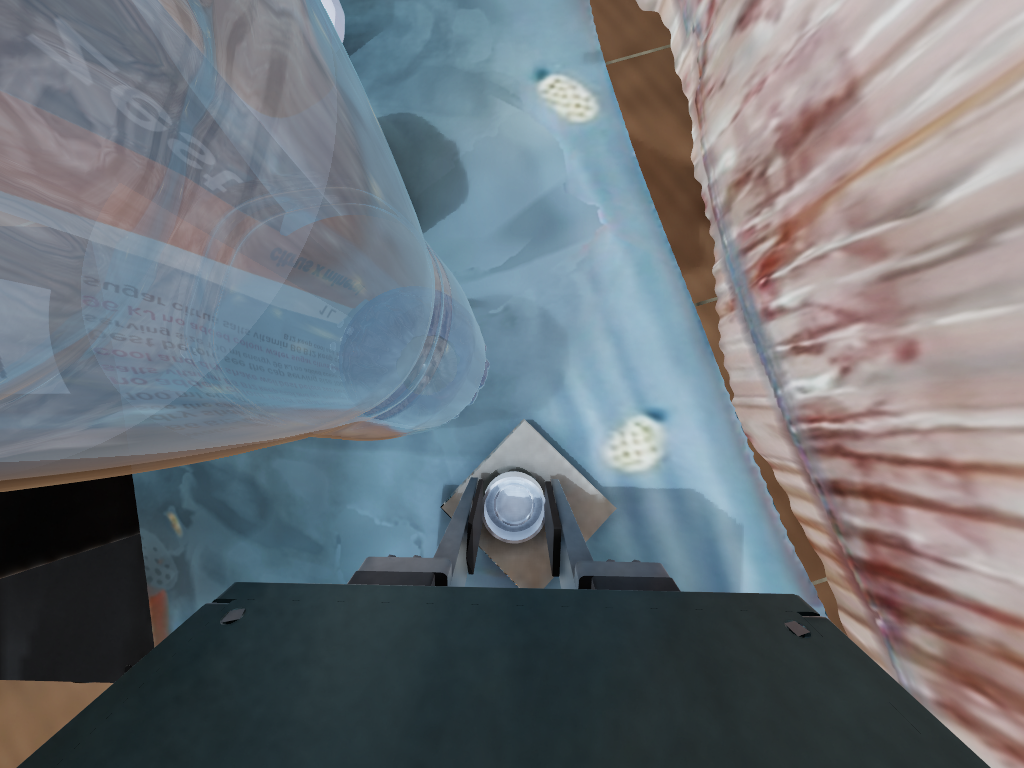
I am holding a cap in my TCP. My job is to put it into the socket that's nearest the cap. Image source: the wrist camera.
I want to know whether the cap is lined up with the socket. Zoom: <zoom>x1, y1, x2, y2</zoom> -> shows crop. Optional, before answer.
<zoom>440, 440, 570, 570</zoom>
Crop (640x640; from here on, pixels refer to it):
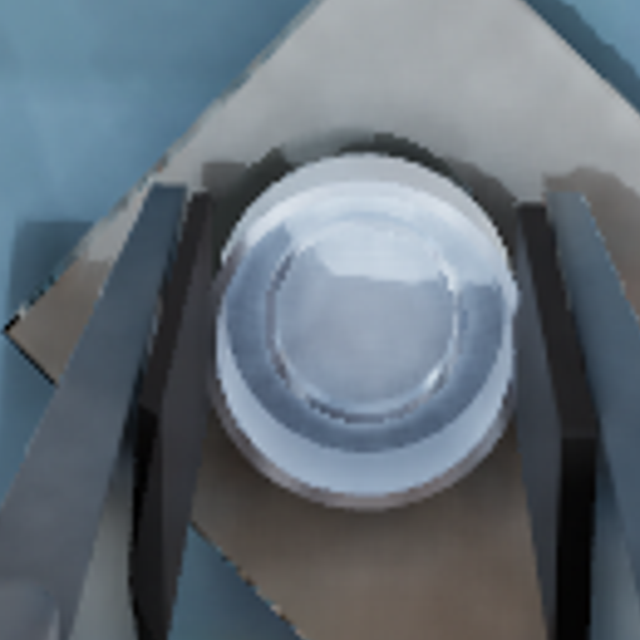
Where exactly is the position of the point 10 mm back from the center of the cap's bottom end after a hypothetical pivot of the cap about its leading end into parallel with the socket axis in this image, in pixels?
(365, 331)
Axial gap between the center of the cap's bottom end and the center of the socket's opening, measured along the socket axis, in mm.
Hard to tell when looking along the axis: about 0 to 18 mm. A side view would help.
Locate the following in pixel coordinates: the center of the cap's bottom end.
(365, 305)
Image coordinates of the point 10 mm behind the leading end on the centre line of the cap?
(364, 337)
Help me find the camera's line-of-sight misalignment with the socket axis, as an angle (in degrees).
14 deg
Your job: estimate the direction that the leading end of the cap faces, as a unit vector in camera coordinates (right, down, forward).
[0.01, 0.03, 1.00]
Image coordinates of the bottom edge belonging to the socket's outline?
(350, 445)
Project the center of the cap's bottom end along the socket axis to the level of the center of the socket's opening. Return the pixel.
(364, 292)
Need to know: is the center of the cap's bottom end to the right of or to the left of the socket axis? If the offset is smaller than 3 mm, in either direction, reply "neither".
neither
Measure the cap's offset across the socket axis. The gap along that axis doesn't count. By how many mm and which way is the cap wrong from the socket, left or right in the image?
1.7 mm right
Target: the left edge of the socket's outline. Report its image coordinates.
(196, 285)
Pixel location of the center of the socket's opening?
(350, 285)
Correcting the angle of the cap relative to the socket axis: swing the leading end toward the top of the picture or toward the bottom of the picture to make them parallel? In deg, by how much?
Down, 4 deg
